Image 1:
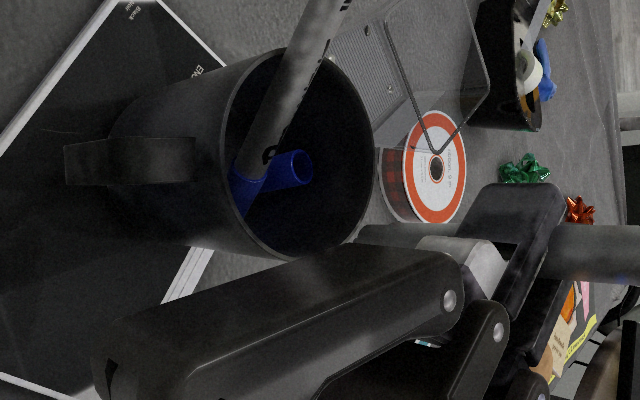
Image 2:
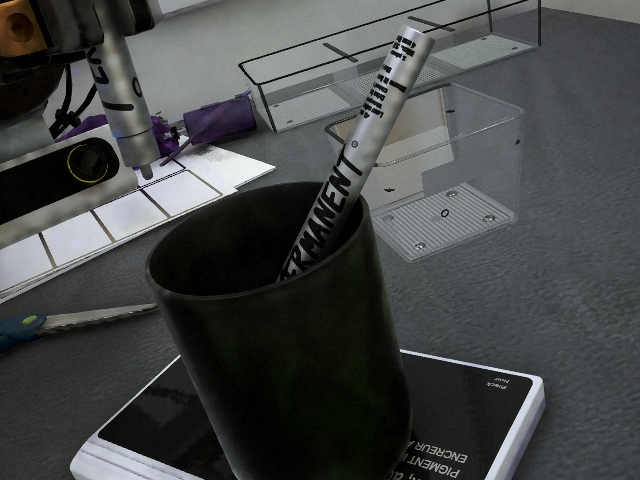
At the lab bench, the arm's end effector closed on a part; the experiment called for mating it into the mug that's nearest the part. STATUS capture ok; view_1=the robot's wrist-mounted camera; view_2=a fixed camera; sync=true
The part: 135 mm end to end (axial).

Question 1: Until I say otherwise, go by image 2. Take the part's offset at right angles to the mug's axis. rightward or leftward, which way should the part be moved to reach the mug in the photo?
rightward

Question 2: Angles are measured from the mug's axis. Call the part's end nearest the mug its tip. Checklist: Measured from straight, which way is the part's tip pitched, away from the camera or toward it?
The tip is pitched 3° toward the camera.

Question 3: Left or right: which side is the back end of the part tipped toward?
Right

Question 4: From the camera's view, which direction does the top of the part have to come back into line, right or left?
Left

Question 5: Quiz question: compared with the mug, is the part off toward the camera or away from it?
Away from it

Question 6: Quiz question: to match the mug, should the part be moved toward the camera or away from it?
Toward it
